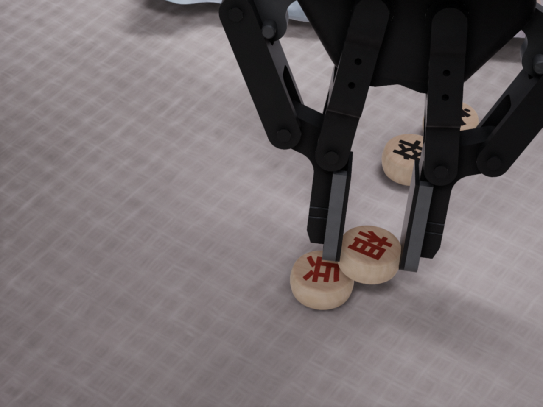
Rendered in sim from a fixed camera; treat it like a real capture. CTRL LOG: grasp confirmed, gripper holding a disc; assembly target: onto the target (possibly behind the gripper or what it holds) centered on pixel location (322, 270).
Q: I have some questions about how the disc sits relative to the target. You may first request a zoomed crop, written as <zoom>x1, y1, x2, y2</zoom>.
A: <zoom>160, 120, 410, 370</zoom>
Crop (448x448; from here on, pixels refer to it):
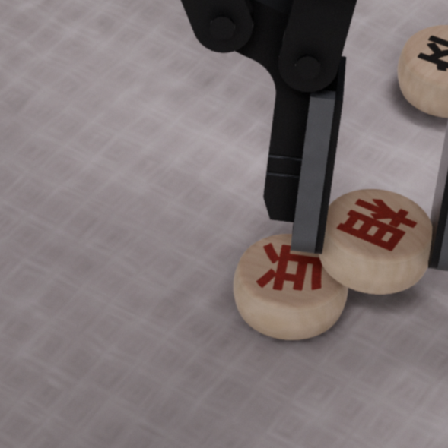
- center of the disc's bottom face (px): [372, 259]
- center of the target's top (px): [291, 268]
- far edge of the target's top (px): [295, 230]
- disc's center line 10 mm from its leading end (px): [378, 224]
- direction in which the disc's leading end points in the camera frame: [-0.08, 0.77, 0.64]
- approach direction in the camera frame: [-0.03, 0.74, 0.67]
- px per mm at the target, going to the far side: 3.3
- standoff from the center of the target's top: 3 mm
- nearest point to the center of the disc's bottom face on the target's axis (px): [292, 259]
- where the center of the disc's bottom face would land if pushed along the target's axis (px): [371, 268]
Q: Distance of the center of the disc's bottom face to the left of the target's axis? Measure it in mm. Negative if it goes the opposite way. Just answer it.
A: -17
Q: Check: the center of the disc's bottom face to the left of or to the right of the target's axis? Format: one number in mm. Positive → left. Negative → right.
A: -17
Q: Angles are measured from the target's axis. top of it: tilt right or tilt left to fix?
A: left
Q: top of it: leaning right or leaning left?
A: right
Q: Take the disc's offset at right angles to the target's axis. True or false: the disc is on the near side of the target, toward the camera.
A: False
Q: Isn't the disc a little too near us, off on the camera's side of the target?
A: No
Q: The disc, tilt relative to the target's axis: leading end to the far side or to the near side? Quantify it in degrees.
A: near side, 3 deg
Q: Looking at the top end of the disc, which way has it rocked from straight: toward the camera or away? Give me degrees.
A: Away from the camera, 3°
